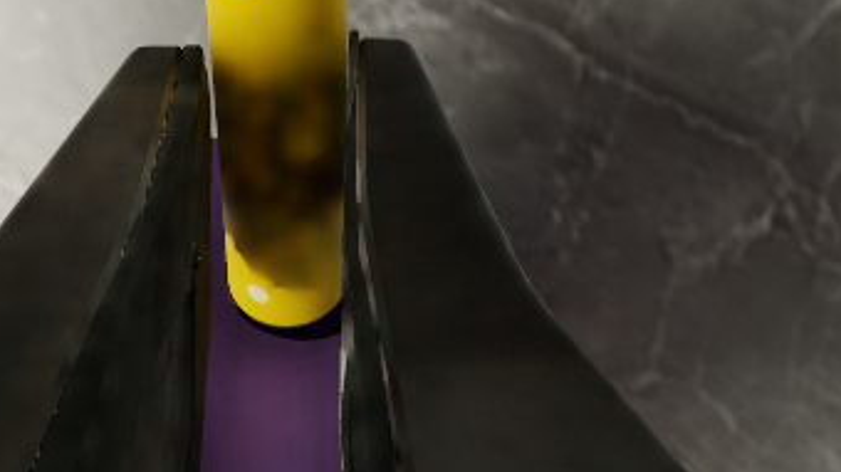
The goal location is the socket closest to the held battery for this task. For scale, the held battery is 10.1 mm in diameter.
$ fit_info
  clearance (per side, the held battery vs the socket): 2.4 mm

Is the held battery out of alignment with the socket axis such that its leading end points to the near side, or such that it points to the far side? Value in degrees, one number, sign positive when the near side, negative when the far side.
2

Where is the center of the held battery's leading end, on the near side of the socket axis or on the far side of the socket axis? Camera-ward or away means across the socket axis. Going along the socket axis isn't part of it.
Near side

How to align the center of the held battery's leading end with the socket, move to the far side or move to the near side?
Far side

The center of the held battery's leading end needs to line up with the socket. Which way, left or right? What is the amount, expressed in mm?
1.5 mm right

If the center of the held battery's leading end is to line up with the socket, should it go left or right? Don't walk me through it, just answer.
Right

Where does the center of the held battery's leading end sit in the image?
(288, 285)

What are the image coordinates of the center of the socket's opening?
(305, 265)

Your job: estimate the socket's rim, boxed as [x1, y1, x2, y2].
[221, 198, 389, 340]

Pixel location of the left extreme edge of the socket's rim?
(220, 268)

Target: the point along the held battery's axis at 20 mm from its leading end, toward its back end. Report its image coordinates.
(281, 120)

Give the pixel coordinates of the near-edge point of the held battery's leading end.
(289, 336)

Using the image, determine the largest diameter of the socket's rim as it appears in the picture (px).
168

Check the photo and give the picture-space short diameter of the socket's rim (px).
141

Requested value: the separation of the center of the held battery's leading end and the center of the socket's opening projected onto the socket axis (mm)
2.4

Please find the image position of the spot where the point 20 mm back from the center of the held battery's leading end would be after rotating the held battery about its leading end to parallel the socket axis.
(282, 125)

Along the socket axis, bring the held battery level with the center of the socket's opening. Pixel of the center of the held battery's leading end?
(289, 302)
